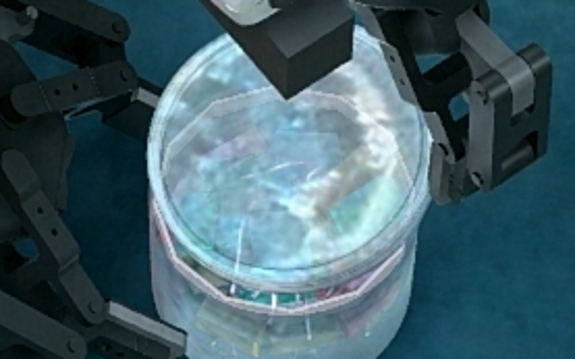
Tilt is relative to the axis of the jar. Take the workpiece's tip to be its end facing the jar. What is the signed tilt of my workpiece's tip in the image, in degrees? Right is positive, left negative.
8.4°
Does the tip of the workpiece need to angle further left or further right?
Further left
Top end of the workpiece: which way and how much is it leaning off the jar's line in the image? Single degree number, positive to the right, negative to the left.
-8.4°
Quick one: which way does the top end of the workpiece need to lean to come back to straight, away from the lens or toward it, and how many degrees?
Away from the lens, 8.3°
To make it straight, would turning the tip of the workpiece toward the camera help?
Yes
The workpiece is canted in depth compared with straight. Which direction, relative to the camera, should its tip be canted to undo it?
Toward the camera
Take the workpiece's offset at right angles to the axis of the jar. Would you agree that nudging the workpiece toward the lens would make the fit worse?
No
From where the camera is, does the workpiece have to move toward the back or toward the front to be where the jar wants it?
front
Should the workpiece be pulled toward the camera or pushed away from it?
pulled
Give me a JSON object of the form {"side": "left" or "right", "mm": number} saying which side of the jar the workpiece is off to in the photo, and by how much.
{"side": "right", "mm": 3.4}
